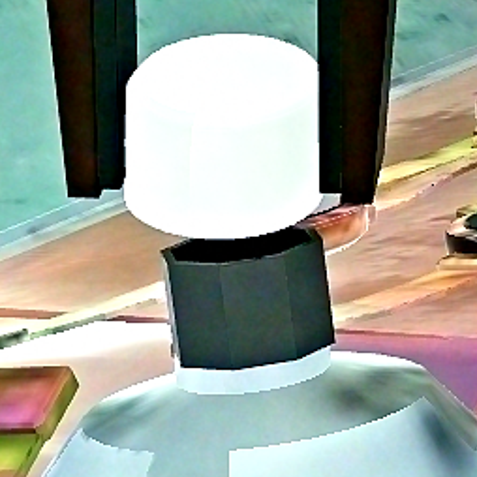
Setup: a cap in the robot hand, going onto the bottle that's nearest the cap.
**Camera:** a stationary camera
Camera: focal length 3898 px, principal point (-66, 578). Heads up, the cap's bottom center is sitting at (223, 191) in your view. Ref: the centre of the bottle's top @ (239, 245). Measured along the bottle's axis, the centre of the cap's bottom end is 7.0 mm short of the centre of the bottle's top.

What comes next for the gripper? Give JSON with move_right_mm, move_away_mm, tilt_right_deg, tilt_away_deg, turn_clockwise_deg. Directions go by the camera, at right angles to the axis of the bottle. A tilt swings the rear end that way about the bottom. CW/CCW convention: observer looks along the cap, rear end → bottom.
{"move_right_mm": 1.2, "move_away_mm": -4.3, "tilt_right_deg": -6, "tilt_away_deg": 17, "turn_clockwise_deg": 0}

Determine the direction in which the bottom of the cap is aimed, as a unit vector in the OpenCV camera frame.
[0.06, 0.83, 0.55]

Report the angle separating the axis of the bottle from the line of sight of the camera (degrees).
78°

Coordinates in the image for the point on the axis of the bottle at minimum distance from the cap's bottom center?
(233, 196)
